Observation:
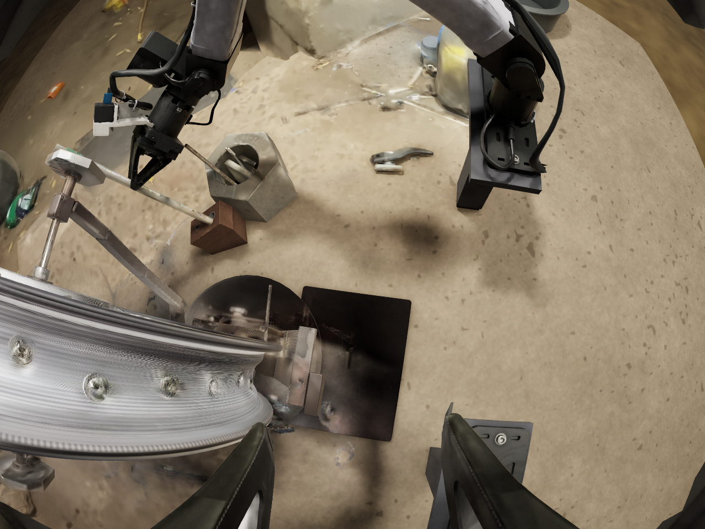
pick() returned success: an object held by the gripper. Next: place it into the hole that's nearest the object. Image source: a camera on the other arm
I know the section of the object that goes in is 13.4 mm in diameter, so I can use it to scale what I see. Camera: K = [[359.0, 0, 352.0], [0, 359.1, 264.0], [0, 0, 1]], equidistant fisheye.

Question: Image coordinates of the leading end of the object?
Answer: (210, 221)
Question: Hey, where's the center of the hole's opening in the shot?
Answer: (211, 216)
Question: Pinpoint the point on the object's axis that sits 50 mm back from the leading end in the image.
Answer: (189, 211)
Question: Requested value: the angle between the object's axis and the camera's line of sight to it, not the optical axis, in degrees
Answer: 59°
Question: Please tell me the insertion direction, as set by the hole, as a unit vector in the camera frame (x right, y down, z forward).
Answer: [0.51, 0.26, 0.82]
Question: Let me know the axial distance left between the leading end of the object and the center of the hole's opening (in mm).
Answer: 1.0 mm
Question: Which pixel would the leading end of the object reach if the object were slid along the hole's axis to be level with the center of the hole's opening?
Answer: (211, 221)
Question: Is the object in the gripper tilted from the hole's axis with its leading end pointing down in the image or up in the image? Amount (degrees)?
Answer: down, 1°
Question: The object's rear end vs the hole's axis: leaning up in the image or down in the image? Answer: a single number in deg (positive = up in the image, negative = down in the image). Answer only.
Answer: 1
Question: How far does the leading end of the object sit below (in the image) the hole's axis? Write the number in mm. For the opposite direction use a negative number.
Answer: 8.7
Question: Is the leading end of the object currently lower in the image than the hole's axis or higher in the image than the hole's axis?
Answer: lower
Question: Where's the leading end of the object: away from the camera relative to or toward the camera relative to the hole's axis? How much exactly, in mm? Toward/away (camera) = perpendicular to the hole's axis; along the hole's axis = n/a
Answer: Can't tell exactly from this view: probably between 8.0 mm toward and 8.0 mm away. A closer look or another angle would help.
